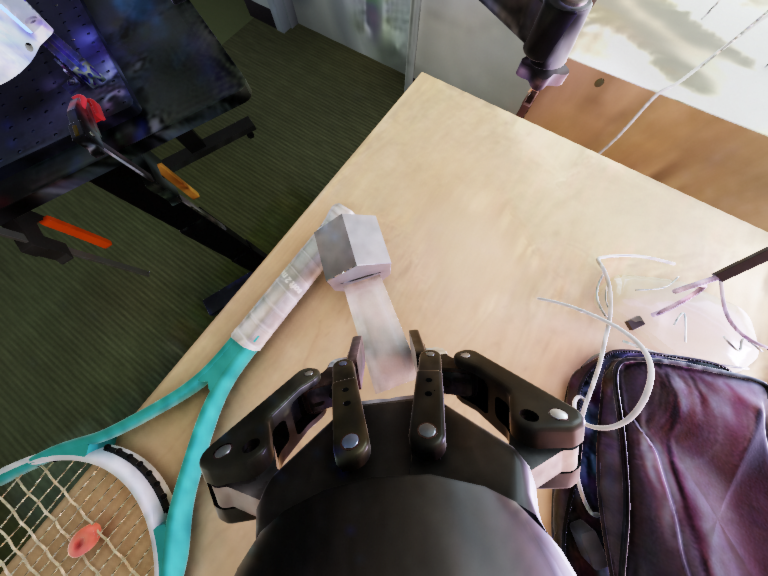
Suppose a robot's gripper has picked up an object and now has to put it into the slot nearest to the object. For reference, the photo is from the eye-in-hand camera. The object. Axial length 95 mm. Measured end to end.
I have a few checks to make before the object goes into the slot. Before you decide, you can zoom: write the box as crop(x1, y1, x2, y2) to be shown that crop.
crop(270, 250, 460, 440)
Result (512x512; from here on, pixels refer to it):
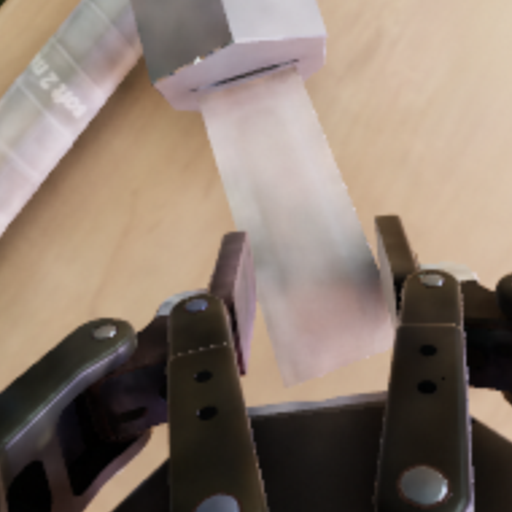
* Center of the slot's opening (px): (245, 75)
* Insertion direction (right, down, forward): [-0.29, -0.93, 0.24]
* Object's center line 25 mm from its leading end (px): (268, 143)
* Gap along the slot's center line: 2.5 mm
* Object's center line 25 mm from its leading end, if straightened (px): (267, 150)
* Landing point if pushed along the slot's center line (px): (245, 75)
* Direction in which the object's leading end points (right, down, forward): [-0.33, -0.82, 0.47]
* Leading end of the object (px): (247, 81)

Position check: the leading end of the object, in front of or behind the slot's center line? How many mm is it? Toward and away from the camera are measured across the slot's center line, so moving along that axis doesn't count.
Unclear from this view: somewhere between 3.0 mm in front and 11.0 mm behind. A closer look or another angle would help.

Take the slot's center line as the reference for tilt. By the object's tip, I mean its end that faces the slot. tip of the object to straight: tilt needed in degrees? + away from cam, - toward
-15°

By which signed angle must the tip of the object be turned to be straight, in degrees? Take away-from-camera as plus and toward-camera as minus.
-15°
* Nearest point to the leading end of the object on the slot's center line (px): (247, 81)
